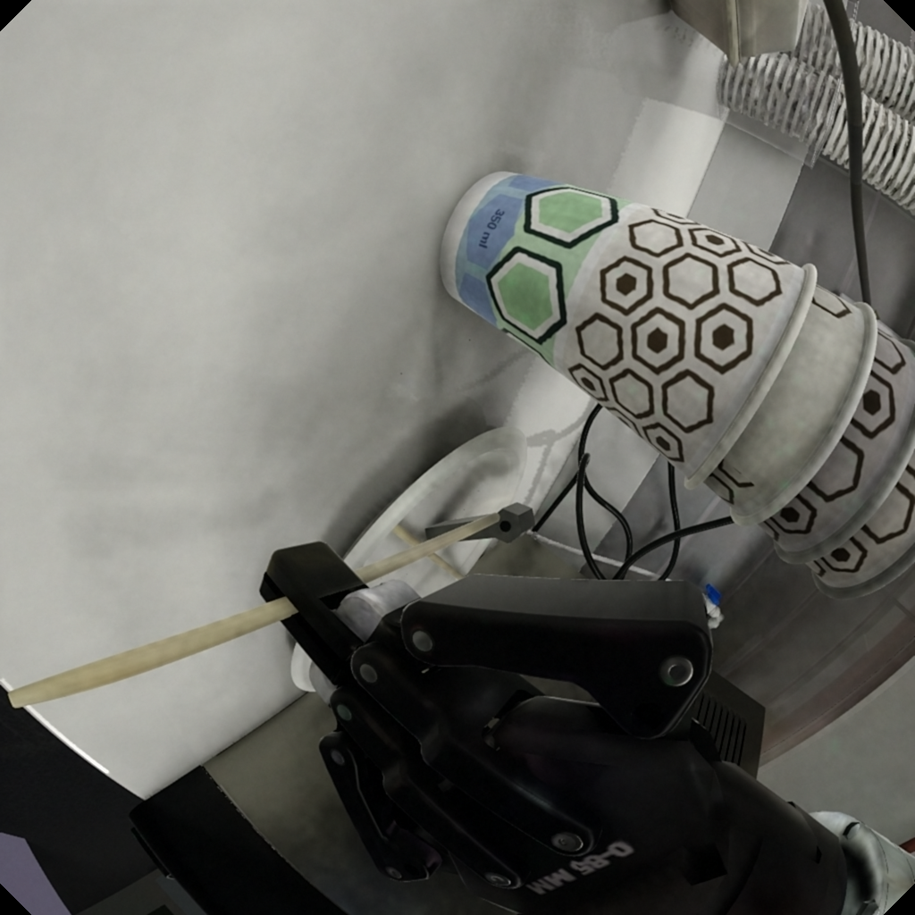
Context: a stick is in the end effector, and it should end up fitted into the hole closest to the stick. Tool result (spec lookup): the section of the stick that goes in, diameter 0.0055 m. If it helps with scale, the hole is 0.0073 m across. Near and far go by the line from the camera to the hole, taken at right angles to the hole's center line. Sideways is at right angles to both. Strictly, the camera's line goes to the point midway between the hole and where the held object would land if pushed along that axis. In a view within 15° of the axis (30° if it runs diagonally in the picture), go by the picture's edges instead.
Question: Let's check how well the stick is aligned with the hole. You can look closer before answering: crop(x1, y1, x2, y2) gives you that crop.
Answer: crop(440, 460, 540, 560)
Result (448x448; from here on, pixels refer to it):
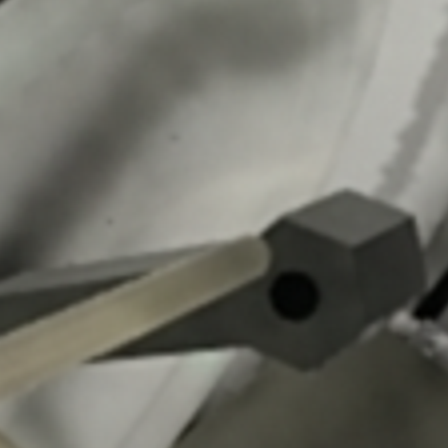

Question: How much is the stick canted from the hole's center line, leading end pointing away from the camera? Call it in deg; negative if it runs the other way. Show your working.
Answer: If it were straight, the stick would be seen about 24° from end-on
It's seen about 25° from end-on
Its rear end leans 25 - 24 = 1° away from the camera, so its leading end points toward the camera
So: -1

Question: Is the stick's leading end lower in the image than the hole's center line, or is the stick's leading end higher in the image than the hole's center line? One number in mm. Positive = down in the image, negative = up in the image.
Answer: -7.3

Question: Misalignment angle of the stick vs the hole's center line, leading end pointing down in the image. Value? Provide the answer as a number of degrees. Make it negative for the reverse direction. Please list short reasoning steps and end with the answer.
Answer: Leading end at (250, 255)
50 mm back along its center line: (60, 342)
If it were straight, that would be at (61, 337)
The difference has a component of 3.5 px down in the image
At about 10.01 px/mm, that's 3.5 / 10.01 = 0.3 mm
Its rear end leans asin(0.3 / 50) = 0° that way
So: 0

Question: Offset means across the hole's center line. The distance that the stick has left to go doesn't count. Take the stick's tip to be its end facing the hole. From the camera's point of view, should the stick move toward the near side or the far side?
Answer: Toward the far side.

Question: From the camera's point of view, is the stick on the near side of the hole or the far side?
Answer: The near side.

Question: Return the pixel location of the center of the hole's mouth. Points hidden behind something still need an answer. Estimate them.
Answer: (294, 296)

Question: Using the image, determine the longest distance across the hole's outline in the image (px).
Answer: 53 px

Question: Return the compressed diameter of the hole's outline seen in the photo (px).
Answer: 49 px

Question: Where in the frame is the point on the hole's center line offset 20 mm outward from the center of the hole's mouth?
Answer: (238, 325)

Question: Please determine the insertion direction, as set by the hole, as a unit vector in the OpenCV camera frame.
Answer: [0.46, -0.04, 0.89]

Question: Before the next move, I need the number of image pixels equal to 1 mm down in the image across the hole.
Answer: 7.2

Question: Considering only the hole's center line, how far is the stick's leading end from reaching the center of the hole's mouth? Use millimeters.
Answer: 28.1 mm

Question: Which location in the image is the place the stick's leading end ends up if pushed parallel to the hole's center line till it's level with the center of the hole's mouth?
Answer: (328, 220)
